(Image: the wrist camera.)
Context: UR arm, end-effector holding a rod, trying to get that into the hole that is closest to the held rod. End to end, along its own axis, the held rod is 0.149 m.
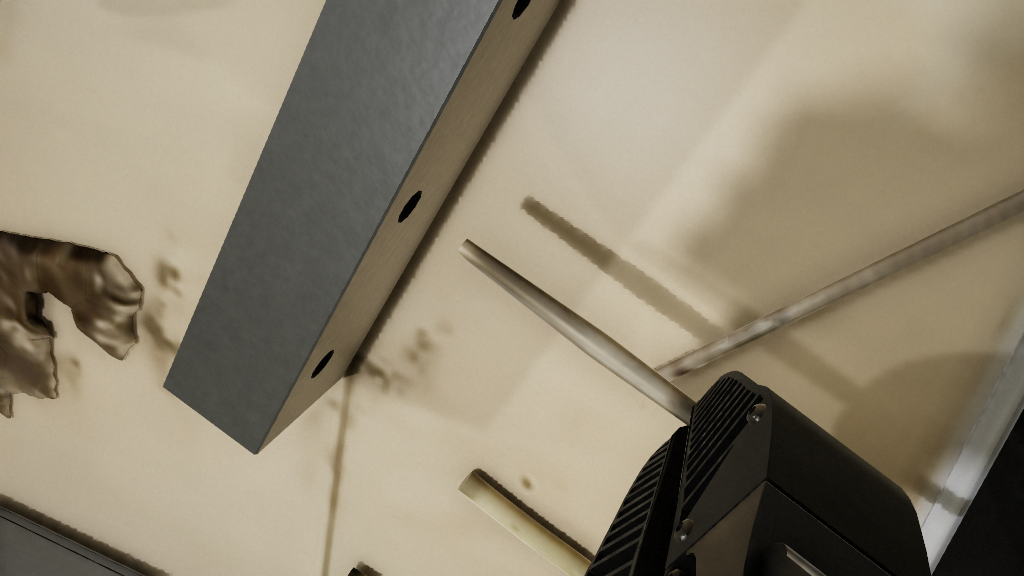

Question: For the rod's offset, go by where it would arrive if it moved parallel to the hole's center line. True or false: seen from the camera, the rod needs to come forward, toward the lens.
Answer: False

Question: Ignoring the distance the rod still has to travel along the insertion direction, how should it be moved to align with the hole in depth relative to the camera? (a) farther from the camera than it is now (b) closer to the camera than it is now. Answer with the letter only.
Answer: a

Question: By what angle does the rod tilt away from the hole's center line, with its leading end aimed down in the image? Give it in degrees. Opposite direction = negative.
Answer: -1

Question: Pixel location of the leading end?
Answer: (462, 245)

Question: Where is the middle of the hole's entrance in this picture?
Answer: (410, 206)

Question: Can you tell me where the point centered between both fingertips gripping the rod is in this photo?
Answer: (737, 442)

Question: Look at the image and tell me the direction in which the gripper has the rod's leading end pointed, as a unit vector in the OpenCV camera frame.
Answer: [-0.81, -0.59, 0.06]

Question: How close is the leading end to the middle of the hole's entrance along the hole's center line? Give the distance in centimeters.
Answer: 1.51 cm

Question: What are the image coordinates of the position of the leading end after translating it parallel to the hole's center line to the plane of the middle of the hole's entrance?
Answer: (407, 206)
